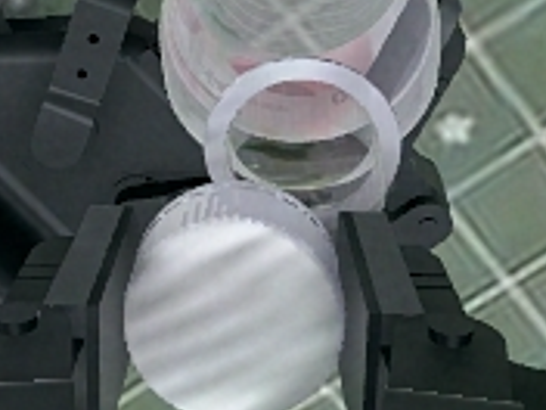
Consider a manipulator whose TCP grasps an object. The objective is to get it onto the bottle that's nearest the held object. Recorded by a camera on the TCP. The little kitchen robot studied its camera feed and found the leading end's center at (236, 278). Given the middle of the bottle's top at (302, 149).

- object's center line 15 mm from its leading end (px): (233, 322)
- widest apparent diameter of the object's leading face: 205 px
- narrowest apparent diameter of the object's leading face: 191 px
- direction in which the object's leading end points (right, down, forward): [0.03, -0.20, 0.98]
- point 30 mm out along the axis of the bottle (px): (305, 249)
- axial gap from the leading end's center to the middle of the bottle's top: 22.6 mm
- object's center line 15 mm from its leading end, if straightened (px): (231, 341)
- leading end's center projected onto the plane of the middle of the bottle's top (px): (241, 201)

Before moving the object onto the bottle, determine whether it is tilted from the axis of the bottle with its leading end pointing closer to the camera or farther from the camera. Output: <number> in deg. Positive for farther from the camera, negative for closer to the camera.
12

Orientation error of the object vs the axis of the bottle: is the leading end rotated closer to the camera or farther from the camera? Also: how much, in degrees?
farther, 12°

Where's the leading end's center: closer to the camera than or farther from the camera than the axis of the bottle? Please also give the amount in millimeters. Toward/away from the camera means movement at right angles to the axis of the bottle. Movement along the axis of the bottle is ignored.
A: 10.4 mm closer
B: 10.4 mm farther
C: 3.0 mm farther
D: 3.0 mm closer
B
